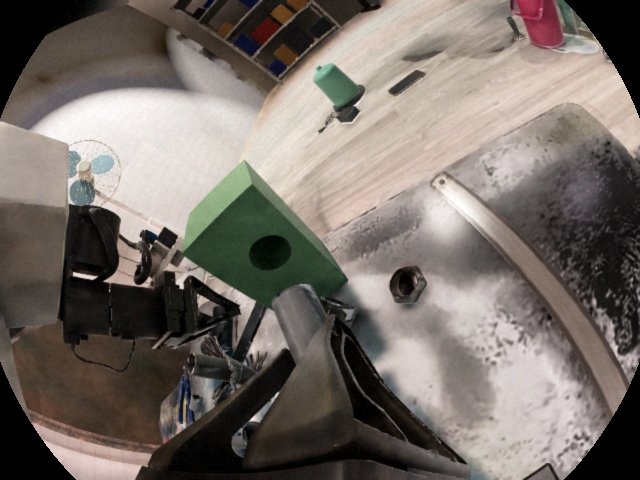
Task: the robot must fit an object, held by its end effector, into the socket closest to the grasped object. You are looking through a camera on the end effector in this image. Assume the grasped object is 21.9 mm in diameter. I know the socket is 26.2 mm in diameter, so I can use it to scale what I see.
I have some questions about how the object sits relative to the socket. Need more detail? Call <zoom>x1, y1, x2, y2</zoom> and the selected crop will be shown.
<zoom>180, 160, 370, 350</zoom>
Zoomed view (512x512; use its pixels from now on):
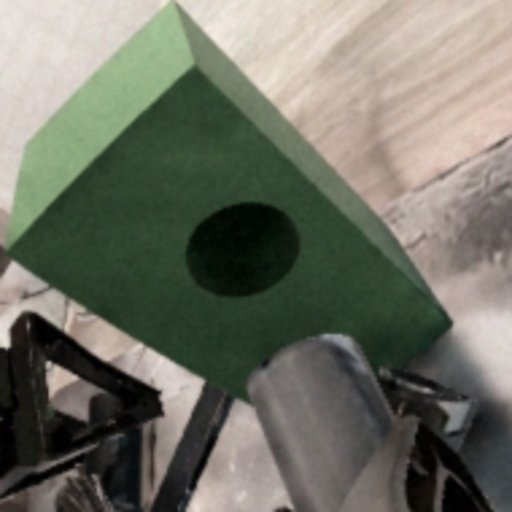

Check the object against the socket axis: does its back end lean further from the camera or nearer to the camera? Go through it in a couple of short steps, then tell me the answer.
If it were straight, the object would be seen about 50° from end-on
It's seen about 63° from end-on
Its back end leans 63 - 50 = 13° further from the camera, so its leading end points nearer to the camera
Answer: further

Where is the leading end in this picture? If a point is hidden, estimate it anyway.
(302, 365)

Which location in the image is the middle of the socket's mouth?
(243, 252)

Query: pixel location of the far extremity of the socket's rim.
(258, 293)

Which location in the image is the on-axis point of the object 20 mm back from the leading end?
(344, 461)

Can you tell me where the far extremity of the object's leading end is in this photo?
(310, 389)

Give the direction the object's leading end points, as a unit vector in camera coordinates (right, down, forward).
[-0.41, -0.70, 0.58]

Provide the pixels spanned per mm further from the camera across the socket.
3.5

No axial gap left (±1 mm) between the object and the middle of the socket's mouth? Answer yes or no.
no

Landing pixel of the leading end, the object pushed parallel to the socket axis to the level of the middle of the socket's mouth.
(257, 250)
